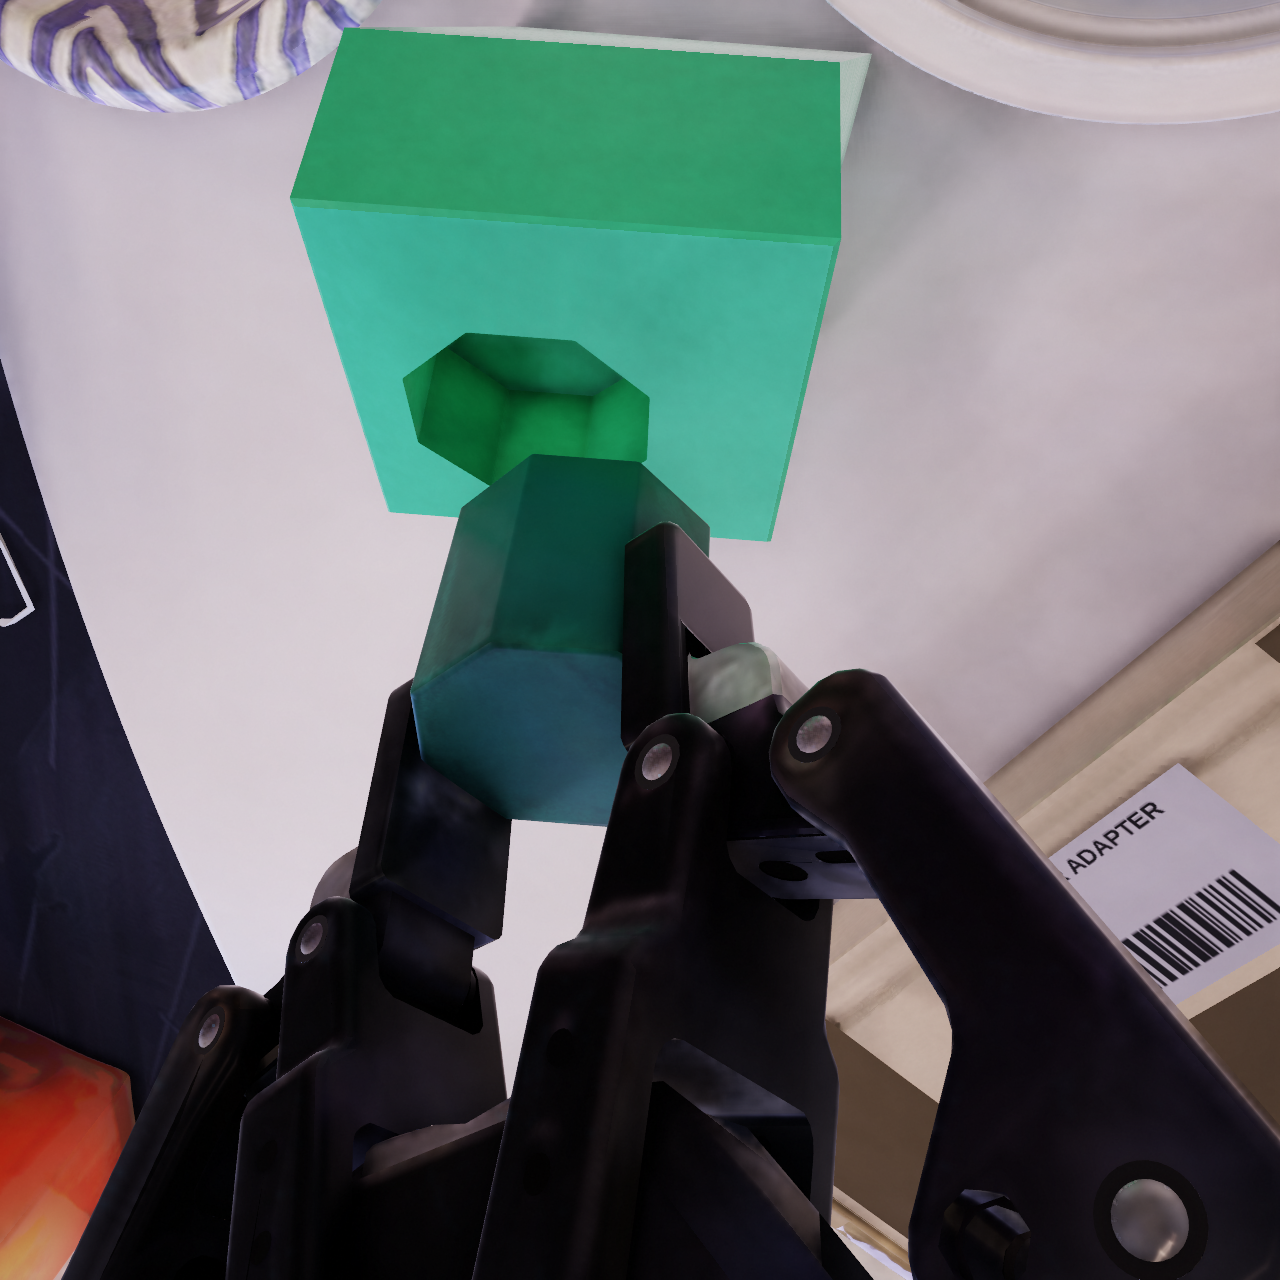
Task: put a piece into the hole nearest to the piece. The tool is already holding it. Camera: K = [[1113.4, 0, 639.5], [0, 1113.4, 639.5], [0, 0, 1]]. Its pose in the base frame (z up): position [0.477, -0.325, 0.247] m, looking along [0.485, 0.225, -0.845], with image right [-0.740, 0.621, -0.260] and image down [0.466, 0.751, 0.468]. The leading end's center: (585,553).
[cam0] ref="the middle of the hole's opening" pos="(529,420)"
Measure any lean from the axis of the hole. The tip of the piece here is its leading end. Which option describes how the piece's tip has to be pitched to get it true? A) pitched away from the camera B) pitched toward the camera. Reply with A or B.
B
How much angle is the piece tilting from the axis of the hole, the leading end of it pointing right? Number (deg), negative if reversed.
+2
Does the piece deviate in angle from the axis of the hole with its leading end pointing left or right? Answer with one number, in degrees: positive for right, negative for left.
+2
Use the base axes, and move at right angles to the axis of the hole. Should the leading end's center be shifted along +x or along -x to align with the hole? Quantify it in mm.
+x, 7.6 mm
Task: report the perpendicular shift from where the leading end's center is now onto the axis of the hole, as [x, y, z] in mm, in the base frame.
[7.6, -8.9, 3.3]
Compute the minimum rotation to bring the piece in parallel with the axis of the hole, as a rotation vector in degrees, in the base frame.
[-11, 11, -3]
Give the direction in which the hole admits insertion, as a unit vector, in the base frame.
[-0.24, -0.51, -0.83]
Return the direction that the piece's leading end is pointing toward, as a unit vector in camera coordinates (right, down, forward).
[0.07, -0.72, 0.69]
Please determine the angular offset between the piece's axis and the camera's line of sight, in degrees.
42°
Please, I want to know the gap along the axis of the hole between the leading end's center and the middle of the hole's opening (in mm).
24.6 mm
